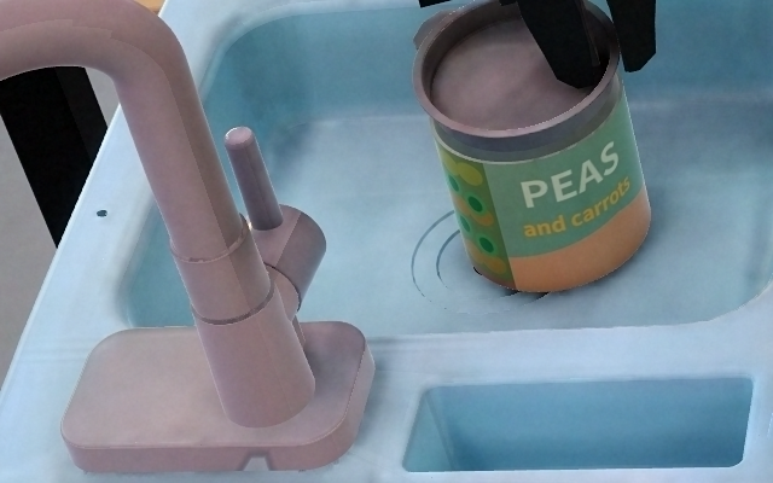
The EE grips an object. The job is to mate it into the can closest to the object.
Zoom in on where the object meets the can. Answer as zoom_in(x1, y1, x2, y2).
zoom_in(340, 0, 680, 340)
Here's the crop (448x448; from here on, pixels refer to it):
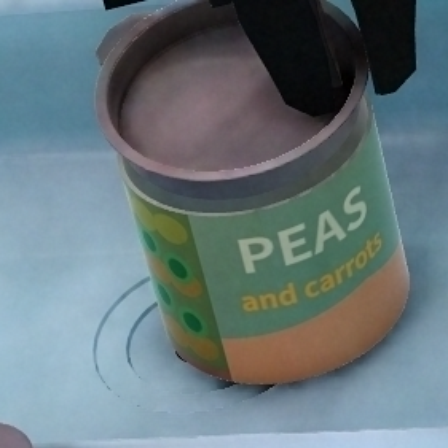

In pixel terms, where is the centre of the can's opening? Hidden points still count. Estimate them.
(244, 132)

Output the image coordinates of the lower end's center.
(238, 110)

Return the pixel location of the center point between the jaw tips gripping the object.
(353, 67)

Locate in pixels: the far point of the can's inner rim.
(226, 61)

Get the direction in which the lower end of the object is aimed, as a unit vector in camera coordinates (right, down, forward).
[0.22, 0.66, 0.72]

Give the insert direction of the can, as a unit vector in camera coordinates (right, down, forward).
[0.23, 0.74, 0.63]

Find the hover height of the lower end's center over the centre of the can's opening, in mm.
7.6

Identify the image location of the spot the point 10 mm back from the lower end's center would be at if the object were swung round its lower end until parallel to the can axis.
(230, 77)

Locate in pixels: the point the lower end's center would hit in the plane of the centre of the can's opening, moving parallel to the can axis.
(244, 134)

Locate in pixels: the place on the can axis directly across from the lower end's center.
(238, 107)

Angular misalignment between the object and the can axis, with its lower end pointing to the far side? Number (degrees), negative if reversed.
7

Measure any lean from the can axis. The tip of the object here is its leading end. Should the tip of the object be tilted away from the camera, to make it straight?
No

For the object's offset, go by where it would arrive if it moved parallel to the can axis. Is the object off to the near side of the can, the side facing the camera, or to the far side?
near

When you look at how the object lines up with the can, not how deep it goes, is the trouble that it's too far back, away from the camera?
No

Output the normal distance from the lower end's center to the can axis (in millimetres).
1.0
